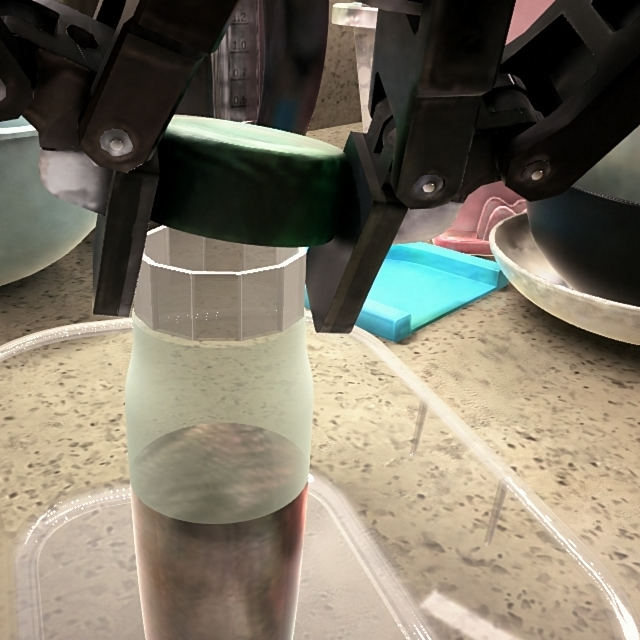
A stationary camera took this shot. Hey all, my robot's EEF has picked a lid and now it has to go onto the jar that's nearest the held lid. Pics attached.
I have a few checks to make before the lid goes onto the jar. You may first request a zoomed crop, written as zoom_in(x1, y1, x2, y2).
zoom_in(30, 40, 380, 390)
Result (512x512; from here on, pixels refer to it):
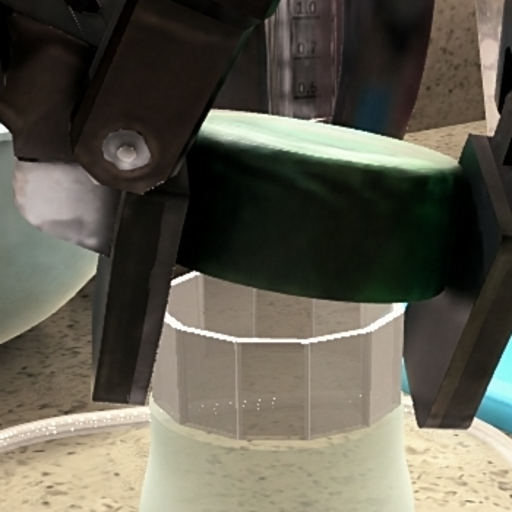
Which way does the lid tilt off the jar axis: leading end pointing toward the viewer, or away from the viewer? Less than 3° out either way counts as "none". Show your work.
If it were straight, the lid would be seen about 73° from end-on
It's seen about 78° from end-on
Its back end leans 78 - 73 = 5° away from the viewer, so its leading end points toward the viewer
Answer: Toward
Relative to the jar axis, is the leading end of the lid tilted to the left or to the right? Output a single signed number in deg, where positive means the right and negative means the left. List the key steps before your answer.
Leading end at x=297, y=262
10 mm back along its center line: x=308, y=191
If it were straight, that would be at x=297, y=191
The difference has a component of 10.8 px to the right
At about 7.42 px/mm, that's 10.8 / 7.42 = 1.5 mm
Its back end leans asin(1.5 / 10) = 9° that way, so its leading end points to the left
Answer: -9
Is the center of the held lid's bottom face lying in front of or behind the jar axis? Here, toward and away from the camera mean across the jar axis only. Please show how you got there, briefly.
Leading end at x=297, y=262, jar at x=278, y=299
Gap along the axis ≈ 6.0 mm
Pushed straight on, it lands at x=297, y=304
Its miss has a component of 5.2 px toward the viewer
Scale that way ≈ 2.27 px/mm
Offset = 5.2 / 2.27 = 2.3 mm
Answer: In front
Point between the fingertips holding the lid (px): x=281, y=376
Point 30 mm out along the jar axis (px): x=276, y=82
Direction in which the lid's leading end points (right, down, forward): [-0.18, 0.93, 0.31]
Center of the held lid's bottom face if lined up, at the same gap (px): x=277, y=257
